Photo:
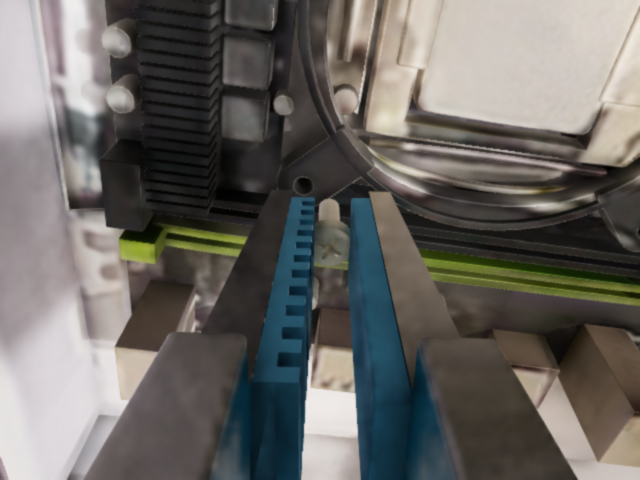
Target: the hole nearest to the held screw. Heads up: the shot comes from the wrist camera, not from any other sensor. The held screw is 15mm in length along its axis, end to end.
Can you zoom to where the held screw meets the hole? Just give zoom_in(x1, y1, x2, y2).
zoom_in(260, 120, 410, 270)
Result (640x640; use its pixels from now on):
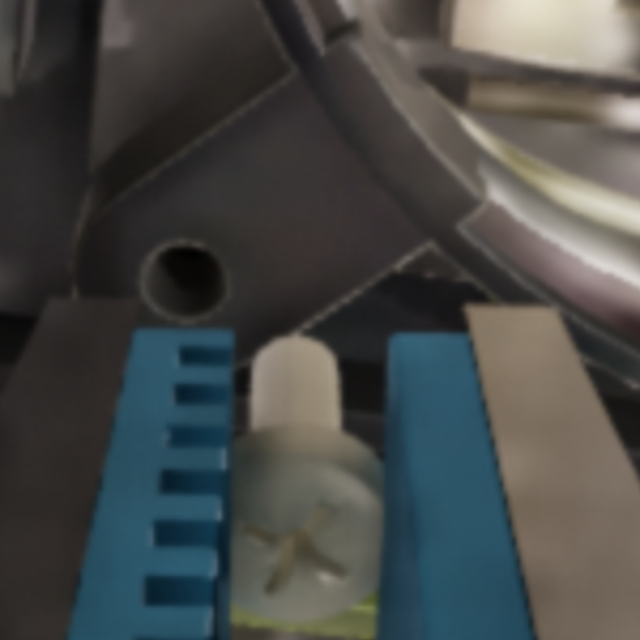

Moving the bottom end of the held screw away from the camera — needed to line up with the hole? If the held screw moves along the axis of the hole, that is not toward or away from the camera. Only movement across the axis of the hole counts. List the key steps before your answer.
Leading end at (294, 369), hole at (184, 282)
Gap along the axis ≈ 13.2 mm
Pushed straight in, it lands at (299, 244)
Its miss has a component of 47.9 px toward the camera
Scale that way ≈ 17.57 px/mm
Offset = 47.9 / 17.57 = 2.7 mm
=> Yes

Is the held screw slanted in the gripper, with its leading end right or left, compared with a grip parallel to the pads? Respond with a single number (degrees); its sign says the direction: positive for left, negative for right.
1

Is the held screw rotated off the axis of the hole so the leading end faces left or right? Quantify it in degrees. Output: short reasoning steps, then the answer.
Leading end at (294, 369)
10 mm back along its center line: (295, 482)
If it were straight, that would be at (290, 485)
The difference has a component of 4.6 px right
At about 23.82 px/mm, that's 4.6 / 23.82 = 0.2 mm
Its rear end leans asin(0.2 / 10) = 1° that way, so its leading end points left
=> Left, 1°

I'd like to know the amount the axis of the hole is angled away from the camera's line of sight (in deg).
27°

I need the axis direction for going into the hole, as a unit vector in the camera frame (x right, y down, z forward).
[0.03, -0.54, 0.84]

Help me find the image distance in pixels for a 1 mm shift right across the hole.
19.3

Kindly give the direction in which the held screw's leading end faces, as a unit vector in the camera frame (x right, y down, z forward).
[0.01, -0.53, 0.85]
